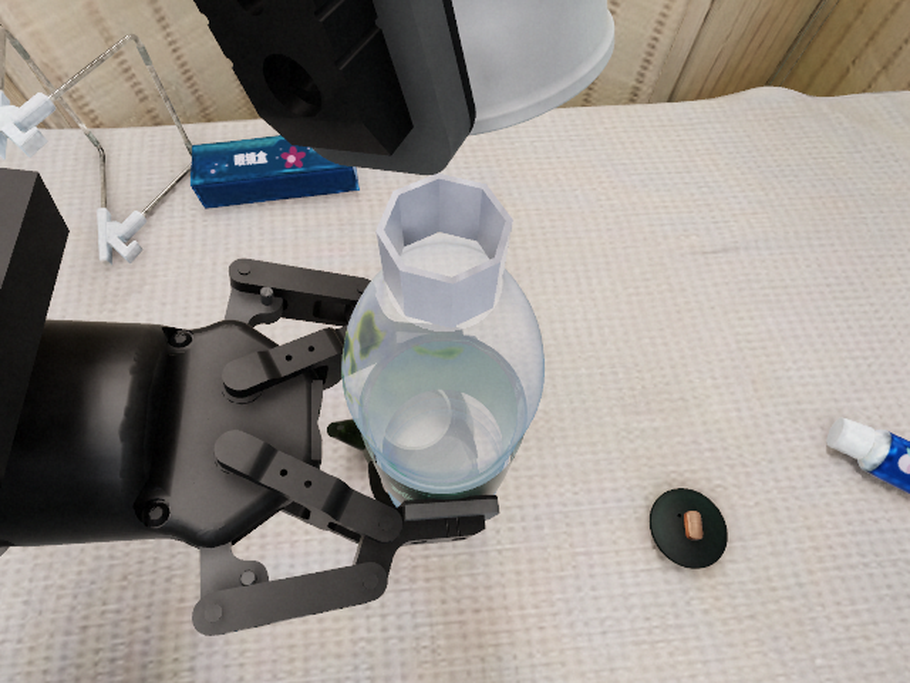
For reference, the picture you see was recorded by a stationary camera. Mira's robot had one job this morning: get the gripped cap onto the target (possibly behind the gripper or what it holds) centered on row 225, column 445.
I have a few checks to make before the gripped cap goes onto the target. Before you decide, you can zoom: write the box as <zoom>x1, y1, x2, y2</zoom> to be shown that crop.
<zoom>290, 0, 750, 460</zoom>
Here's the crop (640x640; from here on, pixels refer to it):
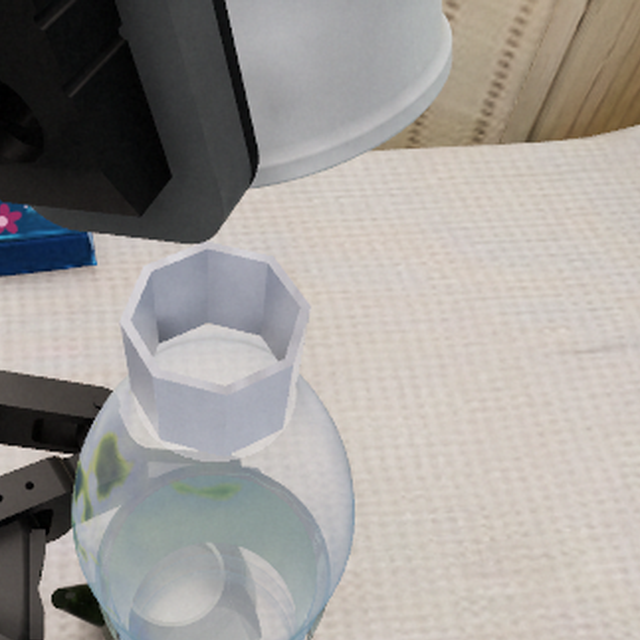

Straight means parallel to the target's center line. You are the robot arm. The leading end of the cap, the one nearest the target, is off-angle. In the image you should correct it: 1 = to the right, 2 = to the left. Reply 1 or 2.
2

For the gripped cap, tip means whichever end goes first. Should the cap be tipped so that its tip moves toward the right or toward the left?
Its tip should move toward the left.

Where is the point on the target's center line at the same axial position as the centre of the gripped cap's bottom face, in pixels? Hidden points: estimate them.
x=216, y=77

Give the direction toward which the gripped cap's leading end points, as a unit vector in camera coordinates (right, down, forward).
[0.23, 0.59, 0.77]

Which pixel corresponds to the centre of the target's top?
x=216, y=313

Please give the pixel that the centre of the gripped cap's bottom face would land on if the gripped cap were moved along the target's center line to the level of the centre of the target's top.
x=254, y=322

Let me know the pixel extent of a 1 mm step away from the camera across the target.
5.6

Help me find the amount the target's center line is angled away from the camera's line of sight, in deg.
39°

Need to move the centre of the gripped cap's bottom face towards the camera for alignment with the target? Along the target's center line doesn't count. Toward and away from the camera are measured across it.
No

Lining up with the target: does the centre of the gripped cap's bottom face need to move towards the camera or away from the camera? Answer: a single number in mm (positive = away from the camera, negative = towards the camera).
+1

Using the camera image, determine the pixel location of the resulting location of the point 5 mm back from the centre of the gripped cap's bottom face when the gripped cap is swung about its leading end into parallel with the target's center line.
x=274, y=40

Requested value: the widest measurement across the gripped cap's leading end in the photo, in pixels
358 px

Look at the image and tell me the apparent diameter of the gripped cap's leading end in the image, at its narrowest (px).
168 px

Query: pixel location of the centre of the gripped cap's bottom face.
x=270, y=89

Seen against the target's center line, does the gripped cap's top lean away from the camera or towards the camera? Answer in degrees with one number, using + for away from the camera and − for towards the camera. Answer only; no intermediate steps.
+11

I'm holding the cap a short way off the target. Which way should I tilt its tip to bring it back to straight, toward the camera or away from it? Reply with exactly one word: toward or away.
away
